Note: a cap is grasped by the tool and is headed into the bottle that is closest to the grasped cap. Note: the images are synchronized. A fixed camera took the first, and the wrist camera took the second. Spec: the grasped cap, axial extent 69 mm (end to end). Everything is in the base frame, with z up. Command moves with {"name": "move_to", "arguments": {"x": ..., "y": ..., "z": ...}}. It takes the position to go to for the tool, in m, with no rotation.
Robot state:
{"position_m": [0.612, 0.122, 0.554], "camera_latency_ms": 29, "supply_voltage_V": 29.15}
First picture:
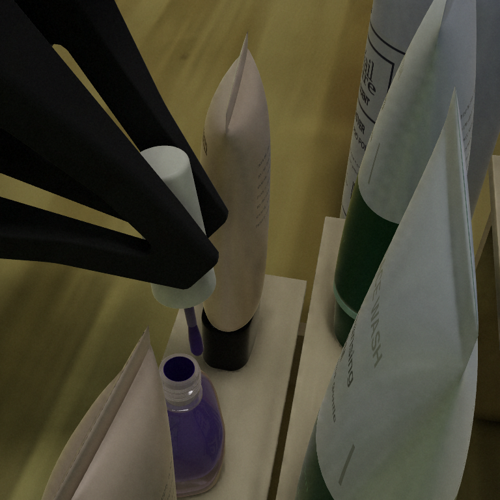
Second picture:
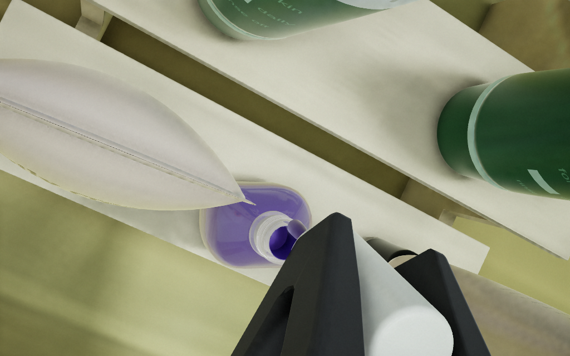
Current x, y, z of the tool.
[0.612, 0.122, 0.554]
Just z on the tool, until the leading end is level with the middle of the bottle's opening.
{"name": "move_to", "arguments": {"x": 0.612, "y": 0.122, "z": 0.548}}
